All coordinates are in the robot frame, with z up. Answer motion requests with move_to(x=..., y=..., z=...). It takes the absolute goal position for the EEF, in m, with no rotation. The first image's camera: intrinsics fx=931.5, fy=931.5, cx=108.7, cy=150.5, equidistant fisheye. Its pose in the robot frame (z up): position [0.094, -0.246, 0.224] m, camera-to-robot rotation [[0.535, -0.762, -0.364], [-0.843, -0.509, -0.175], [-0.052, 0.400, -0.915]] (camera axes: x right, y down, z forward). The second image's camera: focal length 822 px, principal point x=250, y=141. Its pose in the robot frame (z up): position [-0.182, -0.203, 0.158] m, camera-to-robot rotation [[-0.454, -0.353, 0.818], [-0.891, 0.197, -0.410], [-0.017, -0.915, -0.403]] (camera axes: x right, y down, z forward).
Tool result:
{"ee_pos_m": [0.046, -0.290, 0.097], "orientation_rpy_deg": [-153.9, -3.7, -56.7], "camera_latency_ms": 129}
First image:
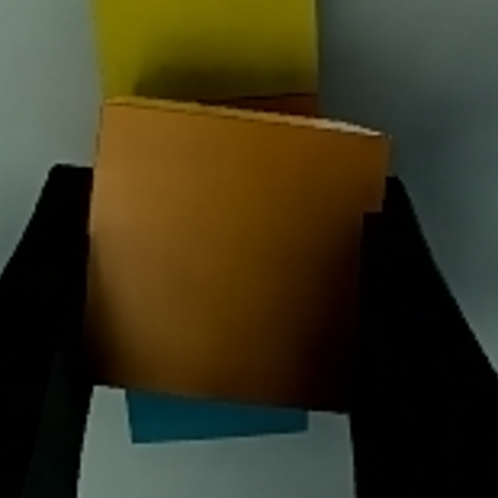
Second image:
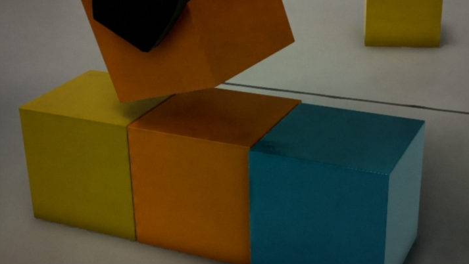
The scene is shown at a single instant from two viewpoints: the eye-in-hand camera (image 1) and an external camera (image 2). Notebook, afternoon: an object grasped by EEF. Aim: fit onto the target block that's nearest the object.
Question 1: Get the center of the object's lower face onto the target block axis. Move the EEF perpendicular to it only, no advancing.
move_to(x=0.044, y=-0.292, z=0.097)
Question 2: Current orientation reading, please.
[-153.9, -3.7, -56.7]
